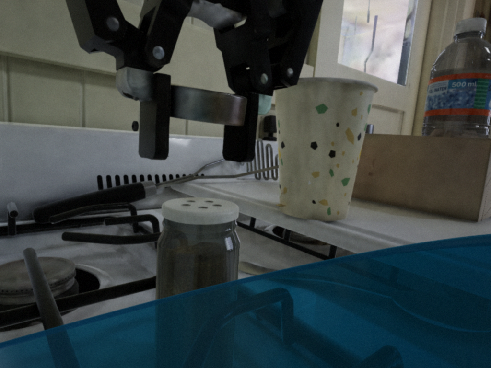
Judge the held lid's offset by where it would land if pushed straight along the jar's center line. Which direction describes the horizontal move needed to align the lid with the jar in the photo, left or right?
Right

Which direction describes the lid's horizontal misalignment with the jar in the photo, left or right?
Left

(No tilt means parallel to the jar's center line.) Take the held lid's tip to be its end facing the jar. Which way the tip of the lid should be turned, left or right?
It should be turned to the right.

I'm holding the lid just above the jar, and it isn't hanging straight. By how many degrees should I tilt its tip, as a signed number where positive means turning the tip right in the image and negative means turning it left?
4°

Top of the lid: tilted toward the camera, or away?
Toward

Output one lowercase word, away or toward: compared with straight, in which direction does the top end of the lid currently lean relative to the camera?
toward
